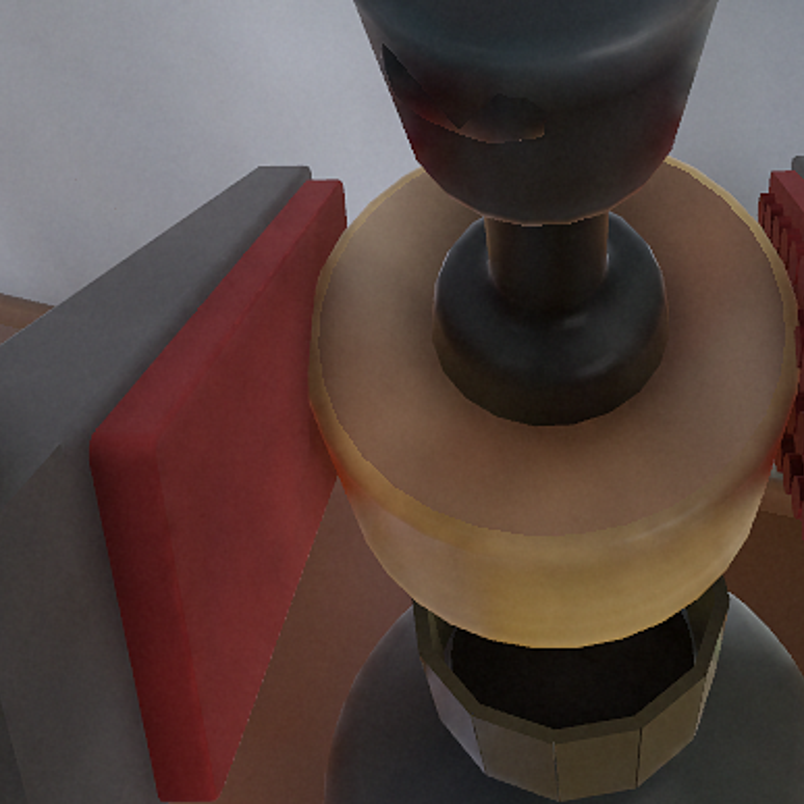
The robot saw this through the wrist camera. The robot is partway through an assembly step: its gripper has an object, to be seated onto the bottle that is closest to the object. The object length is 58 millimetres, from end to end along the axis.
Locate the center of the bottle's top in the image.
(567, 589)
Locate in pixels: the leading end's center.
(555, 454)
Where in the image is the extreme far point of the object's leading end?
(545, 282)
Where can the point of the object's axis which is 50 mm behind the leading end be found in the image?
(539, 32)
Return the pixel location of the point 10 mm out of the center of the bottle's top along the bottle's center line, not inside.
(564, 541)
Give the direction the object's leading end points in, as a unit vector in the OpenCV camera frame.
[0.04, 0.41, 0.91]
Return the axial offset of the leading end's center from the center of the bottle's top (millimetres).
15.8 mm
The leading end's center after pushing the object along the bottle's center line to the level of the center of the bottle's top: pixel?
(560, 538)
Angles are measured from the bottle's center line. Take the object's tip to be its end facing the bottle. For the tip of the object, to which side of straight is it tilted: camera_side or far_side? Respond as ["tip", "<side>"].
["tip", "far_side"]
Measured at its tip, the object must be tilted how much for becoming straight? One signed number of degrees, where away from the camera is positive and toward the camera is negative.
-6°
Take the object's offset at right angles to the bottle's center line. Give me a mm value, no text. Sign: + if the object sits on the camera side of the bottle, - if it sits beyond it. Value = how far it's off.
-5.9
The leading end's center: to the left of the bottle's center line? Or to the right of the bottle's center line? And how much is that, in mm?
left, 0.4 mm
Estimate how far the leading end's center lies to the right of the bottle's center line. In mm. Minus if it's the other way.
-0.4
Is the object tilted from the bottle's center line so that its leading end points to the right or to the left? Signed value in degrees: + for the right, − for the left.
-1
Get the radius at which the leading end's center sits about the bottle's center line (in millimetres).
5.9 mm
